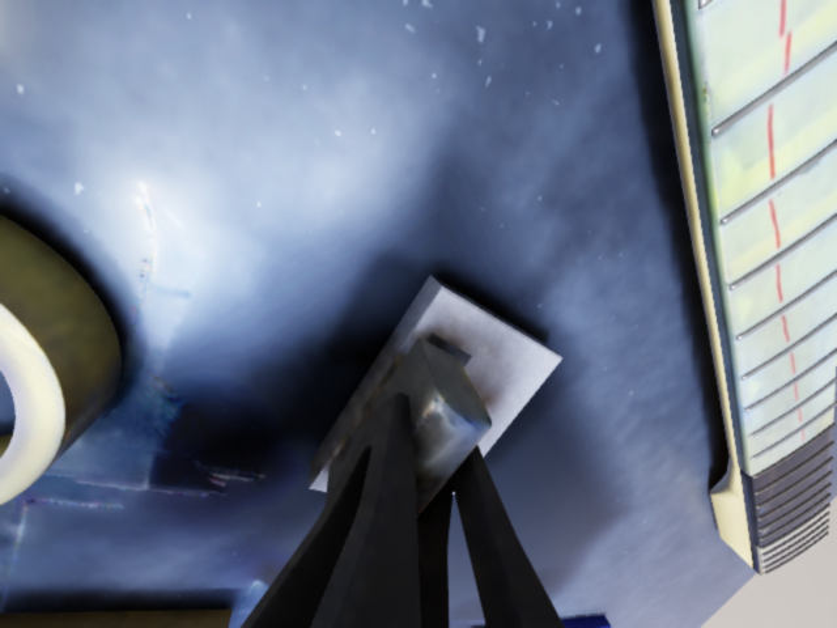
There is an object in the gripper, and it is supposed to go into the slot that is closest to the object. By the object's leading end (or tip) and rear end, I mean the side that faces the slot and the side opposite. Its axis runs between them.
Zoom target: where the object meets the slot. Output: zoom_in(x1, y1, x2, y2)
zoom_in(260, 240, 520, 500)
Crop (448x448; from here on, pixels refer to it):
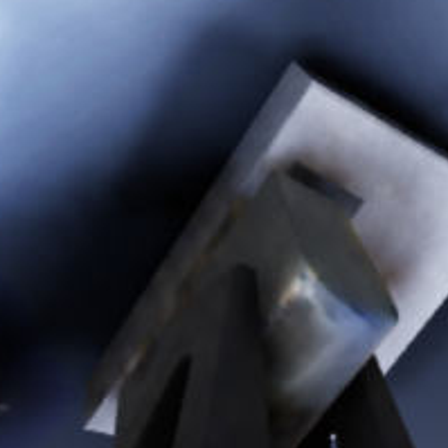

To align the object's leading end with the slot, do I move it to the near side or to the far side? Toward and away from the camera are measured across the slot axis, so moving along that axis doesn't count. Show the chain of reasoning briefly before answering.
Leading end at (229, 303), slot at (252, 297)
Gap along the axis ≈ 3.2 mm
Pushed straight in, it lands at (227, 293)
Its miss has a component of 11.5 px to the near side
Scale that way ≈ 3.55 px/mm
Offset = 11.5 / 3.55 = 3.2 mm
=> Far side

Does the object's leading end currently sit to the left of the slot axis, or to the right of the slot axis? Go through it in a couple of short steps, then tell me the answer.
Leading end at (229, 303), slot at (252, 297)
Gap along the axis ≈ 3.2 mm
Pushed straight in, it lands at (227, 293)
Its miss has a component of 23.1 px left
Scale that way ≈ 4.6 px/mm
Offset = 23.1 / 4.6 = 5.0 mm
=> Left

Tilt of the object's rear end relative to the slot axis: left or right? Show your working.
Leading end at (229, 303)
10 mm back along its center line: (234, 338)
If it were straight, that would be at (238, 337)
The difference has a component of 3.8 px left
At about 5.18 px/mm, that's 3.8 / 5.18 = 0.7 mm
Its rear end leans asin(0.7 / 10) = 4° that way, so its leading end points right
=> Left
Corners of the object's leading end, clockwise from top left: (271, 167), (352, 208), (195, 413), (117, 390)
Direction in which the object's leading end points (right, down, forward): [-0.17, -0.41, 0.90]
